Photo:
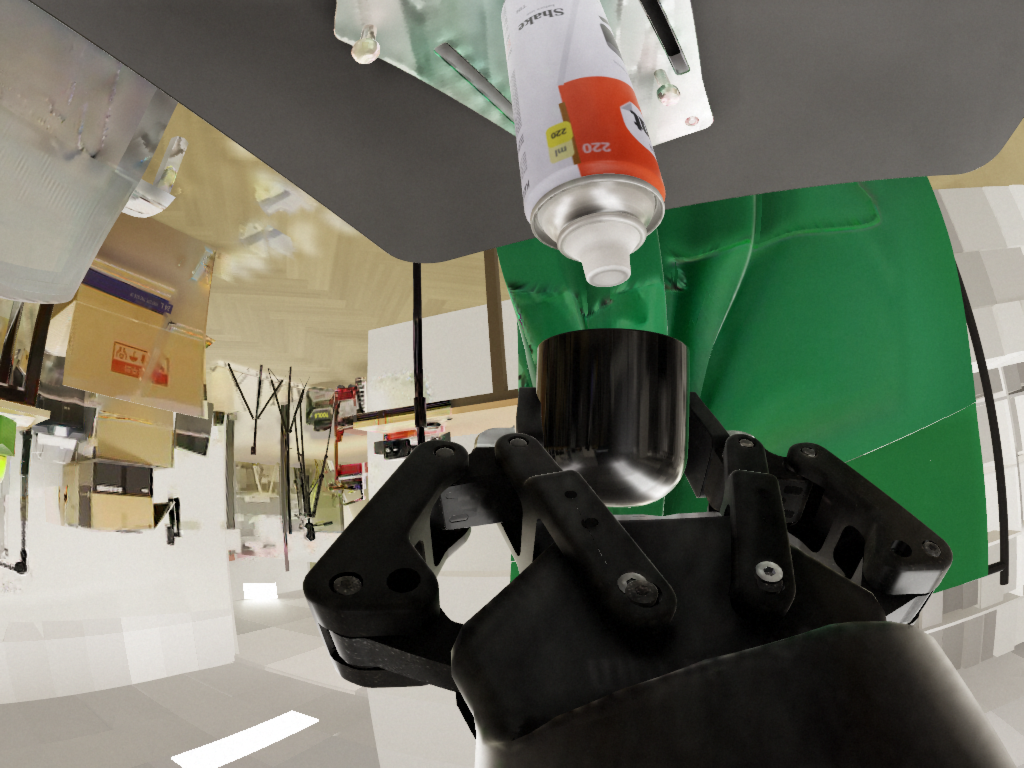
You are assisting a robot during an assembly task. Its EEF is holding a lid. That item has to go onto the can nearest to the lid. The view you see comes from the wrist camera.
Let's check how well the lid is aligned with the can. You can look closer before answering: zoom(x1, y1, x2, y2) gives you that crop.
zoom(430, 190, 790, 550)
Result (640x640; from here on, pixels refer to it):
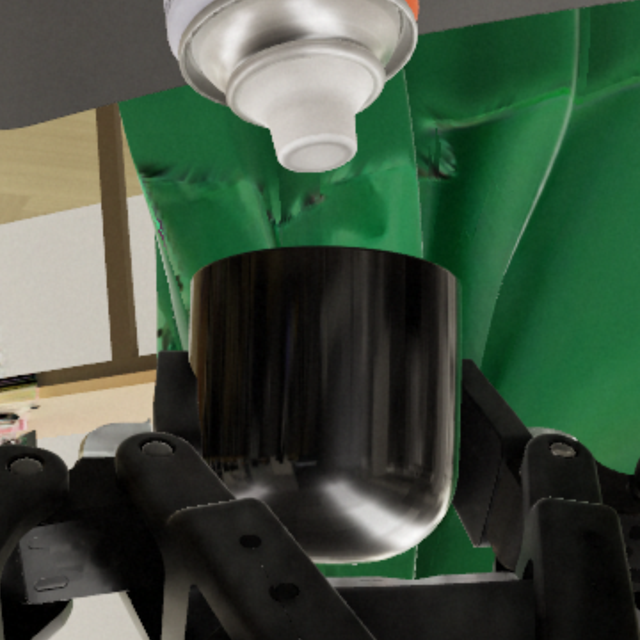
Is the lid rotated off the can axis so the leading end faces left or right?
Right
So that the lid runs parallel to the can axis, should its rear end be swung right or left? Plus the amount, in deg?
8° right
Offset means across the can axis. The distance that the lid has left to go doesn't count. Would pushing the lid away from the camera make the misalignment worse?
Yes
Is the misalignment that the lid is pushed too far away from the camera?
Yes
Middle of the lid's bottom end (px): (326, 288)
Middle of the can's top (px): (318, 157)
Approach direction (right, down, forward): [-0.08, -0.97, 0.24]
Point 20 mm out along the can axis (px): (333, 254)
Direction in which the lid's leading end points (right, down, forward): [0.07, -0.98, 0.20]
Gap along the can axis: 23.2 mm
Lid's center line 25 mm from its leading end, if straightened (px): (342, 414)
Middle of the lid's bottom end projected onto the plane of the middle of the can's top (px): (310, 181)
